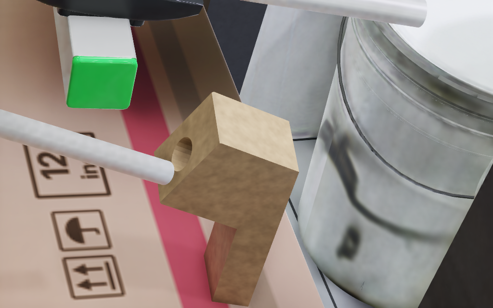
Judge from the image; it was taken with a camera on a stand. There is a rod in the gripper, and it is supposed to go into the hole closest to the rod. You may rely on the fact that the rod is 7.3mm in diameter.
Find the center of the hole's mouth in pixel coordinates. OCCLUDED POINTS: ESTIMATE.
x=181, y=154
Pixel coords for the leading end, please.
x=165, y=172
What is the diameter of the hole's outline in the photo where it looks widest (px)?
36 px
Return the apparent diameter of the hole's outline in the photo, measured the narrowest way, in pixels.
18 px
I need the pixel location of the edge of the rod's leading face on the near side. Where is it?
x=173, y=175
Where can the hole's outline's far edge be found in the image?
x=173, y=151
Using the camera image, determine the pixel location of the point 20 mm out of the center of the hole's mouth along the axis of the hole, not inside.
x=125, y=134
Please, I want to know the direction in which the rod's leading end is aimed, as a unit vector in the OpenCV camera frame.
[0.67, 0.22, 0.70]
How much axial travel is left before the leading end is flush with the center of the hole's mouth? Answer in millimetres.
6 mm
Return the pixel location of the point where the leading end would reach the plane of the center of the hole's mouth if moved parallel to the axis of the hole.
x=181, y=178
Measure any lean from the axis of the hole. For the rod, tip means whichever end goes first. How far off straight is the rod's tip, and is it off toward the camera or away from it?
13°, away from the camera
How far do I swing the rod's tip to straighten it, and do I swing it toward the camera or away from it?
13°, toward the camera
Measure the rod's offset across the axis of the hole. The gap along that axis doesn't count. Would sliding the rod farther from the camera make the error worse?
No
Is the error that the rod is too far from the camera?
No
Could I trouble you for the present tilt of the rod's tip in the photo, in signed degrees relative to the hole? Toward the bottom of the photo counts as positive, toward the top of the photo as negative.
-2°
